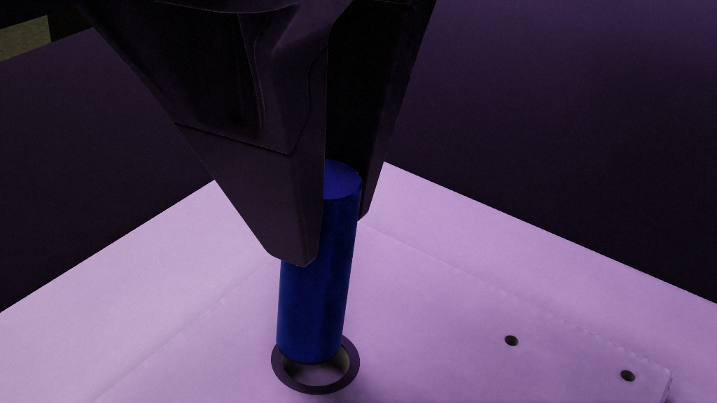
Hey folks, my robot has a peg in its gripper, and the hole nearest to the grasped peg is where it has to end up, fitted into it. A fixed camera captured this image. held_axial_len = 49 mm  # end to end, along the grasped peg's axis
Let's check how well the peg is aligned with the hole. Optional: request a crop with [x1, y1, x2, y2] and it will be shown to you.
[210, 203, 410, 403]
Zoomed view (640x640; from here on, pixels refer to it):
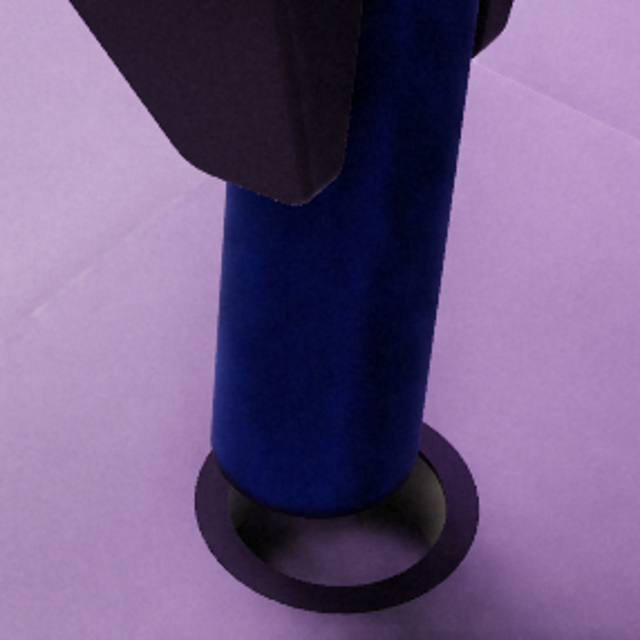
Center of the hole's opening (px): (337, 499)
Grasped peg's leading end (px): (314, 443)
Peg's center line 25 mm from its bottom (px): (338, 199)
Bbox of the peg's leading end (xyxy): [210, 369, 417, 523]
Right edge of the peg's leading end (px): (417, 452)
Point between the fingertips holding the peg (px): (348, 92)
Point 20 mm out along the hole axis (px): (355, 313)
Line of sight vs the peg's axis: 43°
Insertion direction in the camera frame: [-0.10, 0.81, 0.58]
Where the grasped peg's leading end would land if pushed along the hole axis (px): (311, 481)
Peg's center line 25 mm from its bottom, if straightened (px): (335, 199)
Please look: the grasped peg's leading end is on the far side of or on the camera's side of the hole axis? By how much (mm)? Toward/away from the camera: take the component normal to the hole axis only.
Far side, 1.7 mm
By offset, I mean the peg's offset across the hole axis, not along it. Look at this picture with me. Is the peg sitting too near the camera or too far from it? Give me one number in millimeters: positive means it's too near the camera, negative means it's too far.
-1.7 mm
